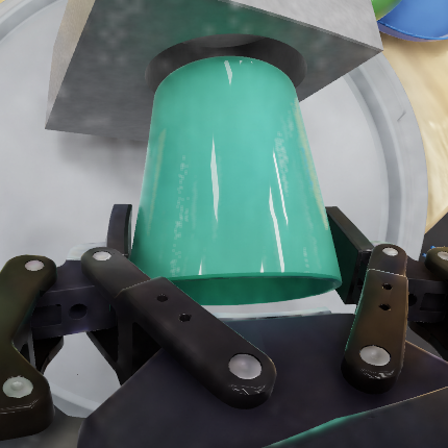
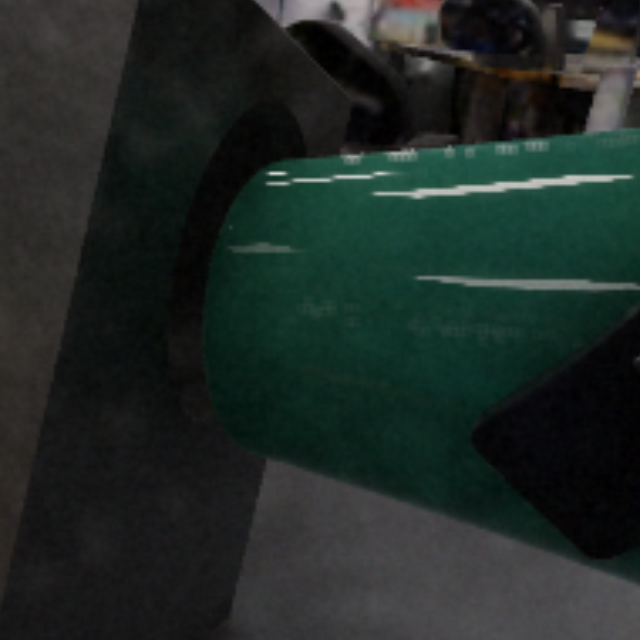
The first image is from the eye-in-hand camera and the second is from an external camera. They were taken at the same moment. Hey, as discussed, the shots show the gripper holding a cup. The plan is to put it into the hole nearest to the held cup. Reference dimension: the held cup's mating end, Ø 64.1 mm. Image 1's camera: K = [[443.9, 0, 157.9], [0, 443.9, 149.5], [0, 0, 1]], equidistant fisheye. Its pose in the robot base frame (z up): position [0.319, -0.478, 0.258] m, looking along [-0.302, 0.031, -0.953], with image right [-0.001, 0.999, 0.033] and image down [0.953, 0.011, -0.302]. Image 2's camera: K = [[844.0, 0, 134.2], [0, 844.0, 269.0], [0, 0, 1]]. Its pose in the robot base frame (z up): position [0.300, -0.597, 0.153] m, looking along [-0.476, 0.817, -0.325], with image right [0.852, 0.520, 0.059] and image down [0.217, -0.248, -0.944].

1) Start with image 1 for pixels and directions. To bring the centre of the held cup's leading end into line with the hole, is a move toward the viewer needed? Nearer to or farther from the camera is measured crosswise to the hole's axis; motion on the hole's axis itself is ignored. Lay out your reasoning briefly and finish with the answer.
Image 1: leading end at (225, 93), hole at (226, 77)
Image 2: leading end at (261, 301), hole at (247, 264)
Let g be the gap along the axis, d the offset away from image 1's camera, and s the offset to the right in image 1
s ≈ -0.6 mm
In image 1 it looks 6.5 mm out along the axis: 0.89 g + 0.45 d = 6.5
In image 2 it looks 6.6 mm across the axis (down is positive): 0.86 d - 0.51 s = 6.6
Solving: g = 3.6 mm, d = 7.3 mm
Answer: Yes

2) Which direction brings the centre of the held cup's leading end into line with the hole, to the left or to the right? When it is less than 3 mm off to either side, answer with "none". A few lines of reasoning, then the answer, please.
Leading end at (225, 93), hole at (226, 77)
Gap along the axis ≈ 3.5 mm
Pushed straight in, it lands at (225, 85)
Its miss has a component of 1.3 px to the left
Scale that way ≈ 2.42 px/mm
Offset = 1.3 / 2.42 = 0.5 mm
Answer: none

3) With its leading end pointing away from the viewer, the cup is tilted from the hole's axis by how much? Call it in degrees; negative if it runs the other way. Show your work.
If it were straight, the cup would be seen about 65° from end-on
It's seen about 58° from end-on
Its back end leans 65 - 58 = 7° toward the viewer, so its leading end points away from the viewer
Answer: +7
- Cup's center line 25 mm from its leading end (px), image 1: (228, 147)
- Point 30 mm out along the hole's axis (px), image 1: (230, 148)
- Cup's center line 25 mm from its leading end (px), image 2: (383, 318)
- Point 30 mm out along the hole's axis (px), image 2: (395, 299)
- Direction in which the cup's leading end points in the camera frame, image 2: [-0.84, -0.10, 0.54]
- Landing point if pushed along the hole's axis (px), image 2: (245, 297)

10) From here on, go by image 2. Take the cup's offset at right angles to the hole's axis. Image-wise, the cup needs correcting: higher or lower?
Higher

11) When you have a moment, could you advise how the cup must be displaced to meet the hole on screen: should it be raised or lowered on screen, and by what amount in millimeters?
Raised, 6.6 mm
